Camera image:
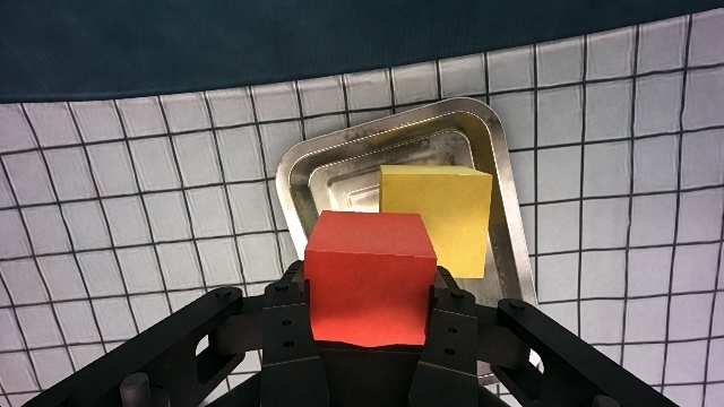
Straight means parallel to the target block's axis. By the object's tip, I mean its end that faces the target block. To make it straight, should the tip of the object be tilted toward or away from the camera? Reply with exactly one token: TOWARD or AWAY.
AWAY

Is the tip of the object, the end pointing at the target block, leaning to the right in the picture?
Yes

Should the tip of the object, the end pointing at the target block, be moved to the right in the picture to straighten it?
No

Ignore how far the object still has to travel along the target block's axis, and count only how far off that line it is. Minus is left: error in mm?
-40.8 mm

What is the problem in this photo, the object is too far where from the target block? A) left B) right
A
